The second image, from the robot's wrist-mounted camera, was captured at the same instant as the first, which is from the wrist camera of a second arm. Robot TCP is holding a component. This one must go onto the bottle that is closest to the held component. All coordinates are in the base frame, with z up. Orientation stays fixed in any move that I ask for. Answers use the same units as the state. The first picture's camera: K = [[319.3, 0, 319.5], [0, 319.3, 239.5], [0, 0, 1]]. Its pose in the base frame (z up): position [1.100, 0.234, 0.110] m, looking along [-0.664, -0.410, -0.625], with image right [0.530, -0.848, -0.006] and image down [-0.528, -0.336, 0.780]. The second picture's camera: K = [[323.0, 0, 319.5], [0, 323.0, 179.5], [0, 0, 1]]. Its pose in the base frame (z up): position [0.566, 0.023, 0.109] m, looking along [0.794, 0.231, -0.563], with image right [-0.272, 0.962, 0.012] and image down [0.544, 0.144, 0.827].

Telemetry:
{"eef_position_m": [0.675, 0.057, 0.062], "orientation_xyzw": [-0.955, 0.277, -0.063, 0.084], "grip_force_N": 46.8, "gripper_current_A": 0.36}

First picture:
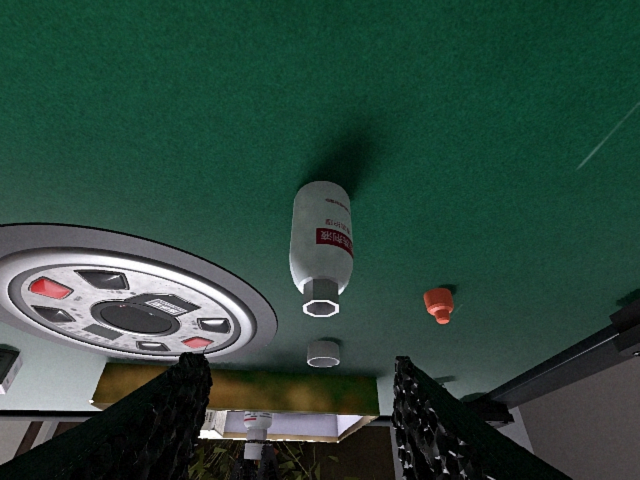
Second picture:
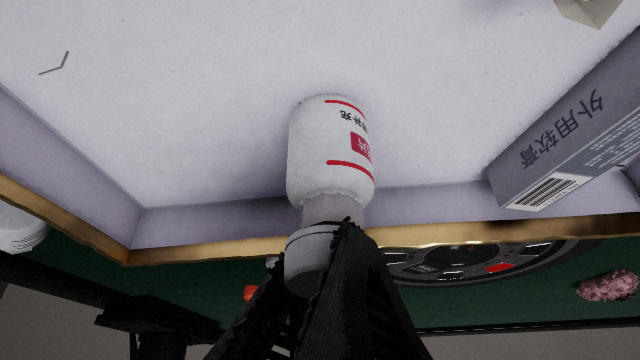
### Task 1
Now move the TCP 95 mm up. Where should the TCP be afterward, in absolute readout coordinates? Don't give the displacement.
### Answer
[0.675, 0.057, 0.157]
